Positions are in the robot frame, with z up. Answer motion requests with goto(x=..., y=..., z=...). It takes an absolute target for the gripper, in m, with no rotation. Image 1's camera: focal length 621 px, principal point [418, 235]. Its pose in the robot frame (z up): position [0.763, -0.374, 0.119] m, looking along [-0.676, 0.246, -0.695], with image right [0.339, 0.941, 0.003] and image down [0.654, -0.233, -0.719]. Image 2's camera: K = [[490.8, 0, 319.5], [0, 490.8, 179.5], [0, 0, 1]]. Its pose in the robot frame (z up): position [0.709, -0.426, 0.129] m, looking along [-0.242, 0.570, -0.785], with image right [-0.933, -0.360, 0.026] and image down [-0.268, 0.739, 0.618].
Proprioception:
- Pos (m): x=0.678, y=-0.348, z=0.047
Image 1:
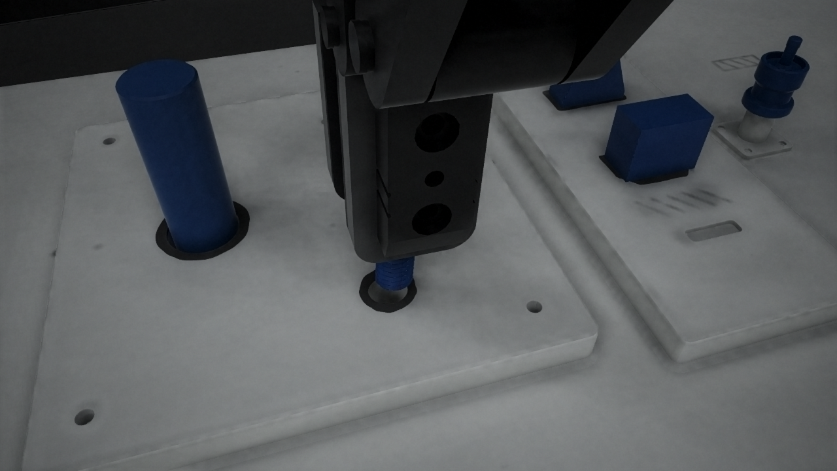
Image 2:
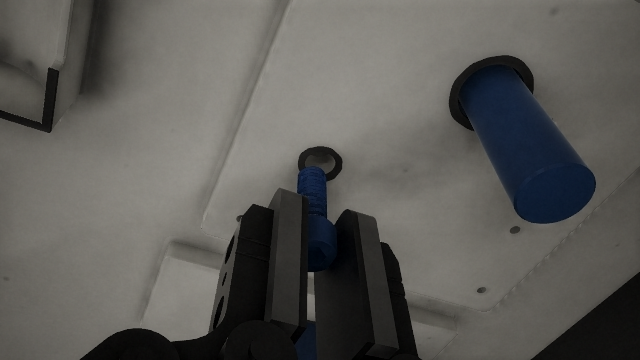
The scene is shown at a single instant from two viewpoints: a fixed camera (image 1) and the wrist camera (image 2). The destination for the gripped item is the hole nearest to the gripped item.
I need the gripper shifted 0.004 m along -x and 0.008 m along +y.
goto(x=0.674, y=-0.340, z=0.047)
